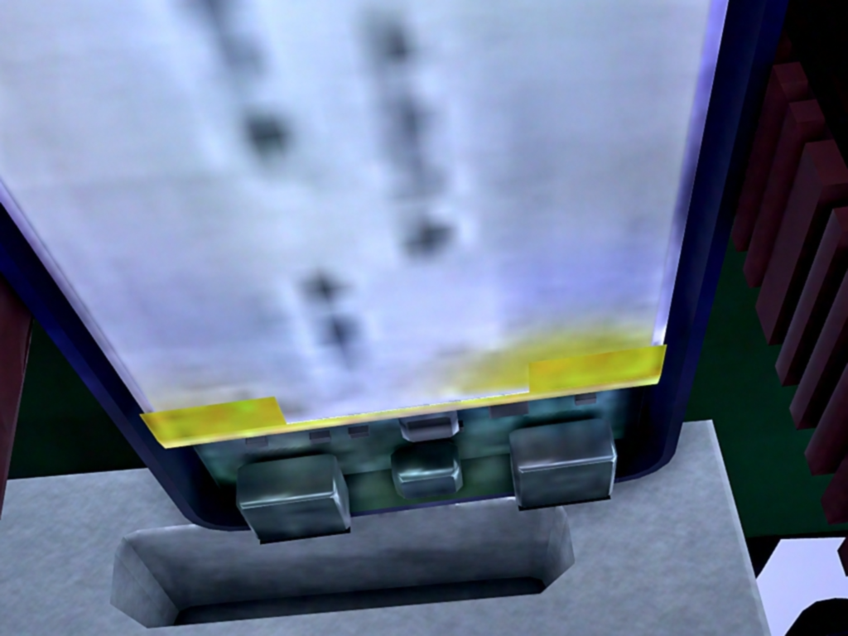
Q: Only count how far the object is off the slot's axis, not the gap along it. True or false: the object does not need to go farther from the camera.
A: True
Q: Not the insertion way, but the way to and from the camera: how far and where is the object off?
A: 5.0 mm too far from the camera
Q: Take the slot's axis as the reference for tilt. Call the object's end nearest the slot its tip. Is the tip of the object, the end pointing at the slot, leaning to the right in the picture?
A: Yes
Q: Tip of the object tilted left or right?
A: Right
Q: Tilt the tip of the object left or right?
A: Left
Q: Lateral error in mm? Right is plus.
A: 13.9 mm
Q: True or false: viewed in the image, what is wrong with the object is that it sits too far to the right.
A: True
